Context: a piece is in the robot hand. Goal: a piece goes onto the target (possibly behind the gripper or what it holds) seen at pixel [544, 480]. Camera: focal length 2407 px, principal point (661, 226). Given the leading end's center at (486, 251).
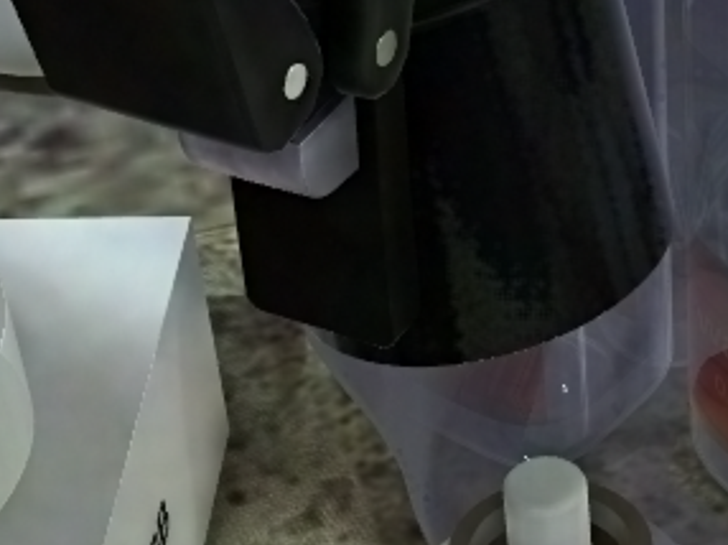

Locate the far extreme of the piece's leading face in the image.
(483, 156)
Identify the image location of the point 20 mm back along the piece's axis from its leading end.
(449, 124)
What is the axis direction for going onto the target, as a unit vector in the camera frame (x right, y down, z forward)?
[0.02, 0.79, 0.61]
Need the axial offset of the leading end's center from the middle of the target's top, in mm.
37
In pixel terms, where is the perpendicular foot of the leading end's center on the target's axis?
(529, 276)
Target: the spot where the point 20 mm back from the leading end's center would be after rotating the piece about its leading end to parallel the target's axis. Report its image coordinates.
(475, 129)
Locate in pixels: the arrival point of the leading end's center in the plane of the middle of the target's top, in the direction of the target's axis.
(503, 454)
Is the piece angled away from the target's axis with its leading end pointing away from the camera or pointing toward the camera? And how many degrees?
6.5° toward
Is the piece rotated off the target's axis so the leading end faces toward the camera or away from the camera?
toward
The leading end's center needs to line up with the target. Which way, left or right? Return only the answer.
right
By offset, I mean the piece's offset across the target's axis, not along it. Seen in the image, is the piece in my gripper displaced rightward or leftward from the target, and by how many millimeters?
Leftward, 6 mm
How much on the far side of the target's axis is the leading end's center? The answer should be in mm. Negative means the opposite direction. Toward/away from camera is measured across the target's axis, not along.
6
